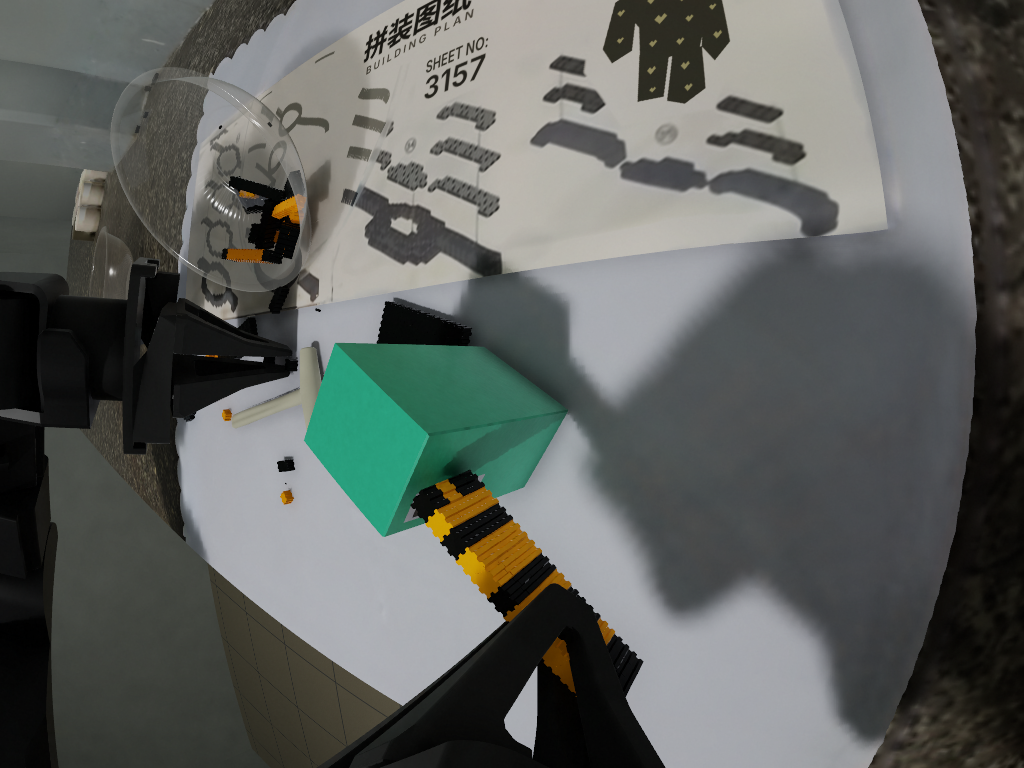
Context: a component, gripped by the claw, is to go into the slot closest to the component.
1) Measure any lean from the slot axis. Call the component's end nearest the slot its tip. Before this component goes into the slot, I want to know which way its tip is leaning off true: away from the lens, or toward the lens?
Toward the lens
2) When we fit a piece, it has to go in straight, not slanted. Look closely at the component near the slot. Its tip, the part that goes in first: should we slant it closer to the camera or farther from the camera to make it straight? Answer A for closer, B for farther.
B
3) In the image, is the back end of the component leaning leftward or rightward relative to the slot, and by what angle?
Leftward, 6°
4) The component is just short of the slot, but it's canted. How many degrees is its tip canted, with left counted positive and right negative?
-6°
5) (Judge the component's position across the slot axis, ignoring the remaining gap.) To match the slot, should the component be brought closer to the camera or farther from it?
Farther
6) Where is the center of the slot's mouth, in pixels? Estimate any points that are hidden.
(446, 497)
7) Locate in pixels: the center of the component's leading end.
(441, 485)
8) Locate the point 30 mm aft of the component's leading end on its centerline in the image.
(510, 568)
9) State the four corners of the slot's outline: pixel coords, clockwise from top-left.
(422, 494), (478, 478), (467, 499), (411, 518)
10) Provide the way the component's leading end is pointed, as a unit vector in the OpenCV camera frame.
[-0.65, -0.71, 0.28]
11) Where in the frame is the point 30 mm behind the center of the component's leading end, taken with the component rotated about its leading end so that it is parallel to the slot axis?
(517, 557)
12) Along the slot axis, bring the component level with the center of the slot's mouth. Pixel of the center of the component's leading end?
(435, 480)
